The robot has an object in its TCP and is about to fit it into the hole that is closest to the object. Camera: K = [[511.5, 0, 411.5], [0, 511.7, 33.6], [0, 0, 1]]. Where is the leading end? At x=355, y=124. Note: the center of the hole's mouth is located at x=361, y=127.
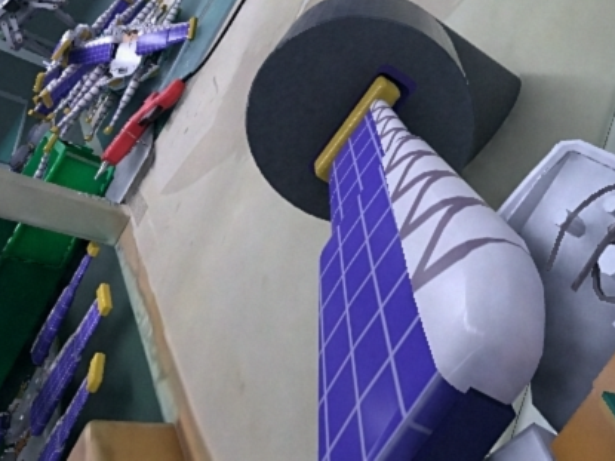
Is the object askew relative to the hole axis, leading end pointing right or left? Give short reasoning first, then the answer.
Leading end at x=355, y=124
50 mm back along its center line: x=376, y=191
If it were straight, that would be at x=341, y=206
The difference has a component of 32.9 px right
At about 3.75 px/mm, that's 32.9 / 3.75 = 8.8 mm
Its back end leans asin(8.8 / 50) = 10° that way, so its leading end points left
Answer: left

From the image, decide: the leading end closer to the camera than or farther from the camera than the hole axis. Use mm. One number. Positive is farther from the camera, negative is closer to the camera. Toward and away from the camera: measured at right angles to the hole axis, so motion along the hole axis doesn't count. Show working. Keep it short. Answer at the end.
Leading end at x=355, y=124, hole at x=361, y=127
Gap along the axis ≈ 4.0 mm
Pushed straight in, it lands at x=355, y=119
Its miss has a component of 7.0 px closer to the camera
Scale that way ≈ 2.49 px/mm
Offset = 7.0 / 2.49 = 2.8 mm
Answer: -2.8

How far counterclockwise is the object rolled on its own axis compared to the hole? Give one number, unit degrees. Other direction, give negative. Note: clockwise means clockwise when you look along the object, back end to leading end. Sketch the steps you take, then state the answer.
Across its leading end, its midline runs from x=322, y=169 to x=388, y=79
Matched to the hole, that would run from x=324, y=170 to x=386, y=78
So it's rolled about 3° clockwise
Answer: -3

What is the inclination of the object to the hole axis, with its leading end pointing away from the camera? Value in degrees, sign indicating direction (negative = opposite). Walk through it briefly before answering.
Leading end at x=355, y=124
50 mm back along its center line: x=376, y=191
If it were straight, that would be at x=341, y=206
The difference has a component of 17.5 px closer to the camera
At about 3.3 px/mm, that's 17.5 / 3.3 = 5.3 mm
Its back end leans asin(5.3 / 50) = 6° that way, so its leading end points farther from the camera
Answer: 6

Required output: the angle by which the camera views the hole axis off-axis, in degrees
26°
